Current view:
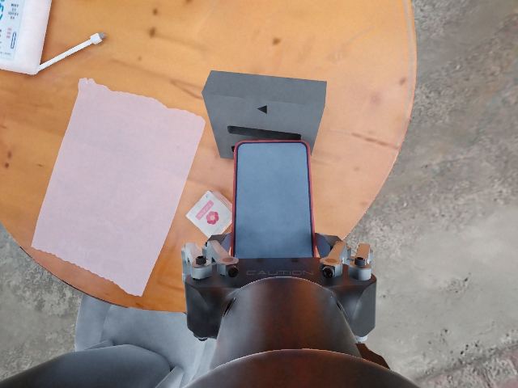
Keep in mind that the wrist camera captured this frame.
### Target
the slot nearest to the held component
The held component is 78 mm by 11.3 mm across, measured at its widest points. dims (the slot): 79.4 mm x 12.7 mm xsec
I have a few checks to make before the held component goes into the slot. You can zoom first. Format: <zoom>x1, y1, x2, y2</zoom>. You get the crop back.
<zoom>160, 90, 380, 310</zoom>
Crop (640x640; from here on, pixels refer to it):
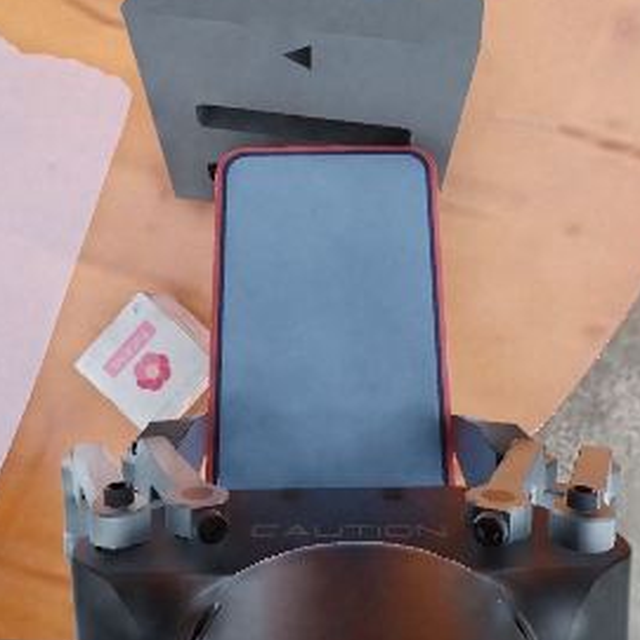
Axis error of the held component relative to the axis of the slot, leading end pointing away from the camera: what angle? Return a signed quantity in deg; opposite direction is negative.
-10
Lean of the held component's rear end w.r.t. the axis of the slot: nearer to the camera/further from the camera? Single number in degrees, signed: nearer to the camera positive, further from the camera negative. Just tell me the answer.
-10
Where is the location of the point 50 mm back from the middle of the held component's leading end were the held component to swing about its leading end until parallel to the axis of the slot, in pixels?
(301, 269)
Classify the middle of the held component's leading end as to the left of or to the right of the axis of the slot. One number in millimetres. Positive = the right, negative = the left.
9.8
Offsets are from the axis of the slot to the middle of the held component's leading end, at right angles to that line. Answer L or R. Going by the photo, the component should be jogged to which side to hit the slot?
L
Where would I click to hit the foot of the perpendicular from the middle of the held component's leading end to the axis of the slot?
(298, 143)
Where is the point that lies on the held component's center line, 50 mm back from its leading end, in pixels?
(326, 282)
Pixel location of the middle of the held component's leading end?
(325, 151)
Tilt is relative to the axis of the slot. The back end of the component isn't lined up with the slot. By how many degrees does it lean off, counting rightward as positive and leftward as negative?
+11°
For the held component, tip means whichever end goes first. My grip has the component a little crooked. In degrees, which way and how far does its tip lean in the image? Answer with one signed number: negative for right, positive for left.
11°
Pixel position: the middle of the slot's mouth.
(302, 127)
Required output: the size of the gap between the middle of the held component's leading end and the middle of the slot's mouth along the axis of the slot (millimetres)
7.5 mm
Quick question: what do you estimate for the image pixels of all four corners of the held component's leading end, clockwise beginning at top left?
(231, 145), (420, 143), (415, 157), (234, 159)
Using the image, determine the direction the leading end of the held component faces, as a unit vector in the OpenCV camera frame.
[0.00, -0.96, 0.27]
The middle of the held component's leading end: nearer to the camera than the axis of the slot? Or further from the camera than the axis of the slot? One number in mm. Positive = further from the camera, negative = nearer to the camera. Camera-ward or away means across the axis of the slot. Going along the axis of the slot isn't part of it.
1.2
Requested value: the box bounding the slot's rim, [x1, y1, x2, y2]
[194, 102, 414, 152]
